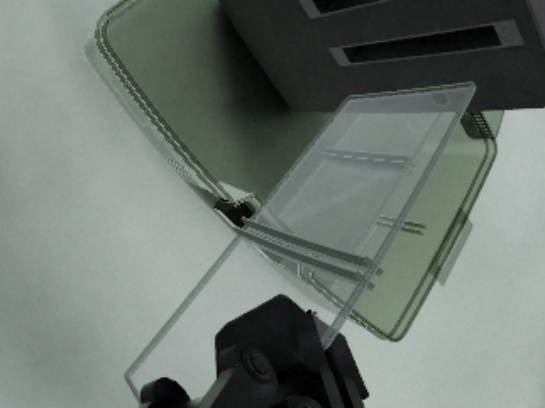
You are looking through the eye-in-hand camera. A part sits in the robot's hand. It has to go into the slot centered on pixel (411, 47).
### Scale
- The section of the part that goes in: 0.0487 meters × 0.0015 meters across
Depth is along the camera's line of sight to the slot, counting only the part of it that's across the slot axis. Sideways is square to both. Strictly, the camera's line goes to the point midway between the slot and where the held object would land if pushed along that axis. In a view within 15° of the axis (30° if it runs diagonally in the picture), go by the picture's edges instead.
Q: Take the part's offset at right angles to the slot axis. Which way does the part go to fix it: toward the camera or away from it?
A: Toward the camera, 11.6 mm.

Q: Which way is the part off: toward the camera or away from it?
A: Away from the camera, 11.6 mm.

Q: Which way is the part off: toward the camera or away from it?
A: Away from the camera, 11.6 mm.

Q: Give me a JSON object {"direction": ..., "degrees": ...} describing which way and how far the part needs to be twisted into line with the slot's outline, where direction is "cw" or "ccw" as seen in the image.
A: {"direction": "cw", "degrees": 3}

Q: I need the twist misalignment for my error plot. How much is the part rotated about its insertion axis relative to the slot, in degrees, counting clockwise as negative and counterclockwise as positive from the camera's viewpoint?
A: 3°

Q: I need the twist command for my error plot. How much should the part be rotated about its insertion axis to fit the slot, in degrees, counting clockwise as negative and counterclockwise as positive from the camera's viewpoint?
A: -3°

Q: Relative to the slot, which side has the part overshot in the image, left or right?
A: Right

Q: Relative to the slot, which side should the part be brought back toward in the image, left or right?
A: Left

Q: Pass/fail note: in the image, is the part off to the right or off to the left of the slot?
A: Off to the right
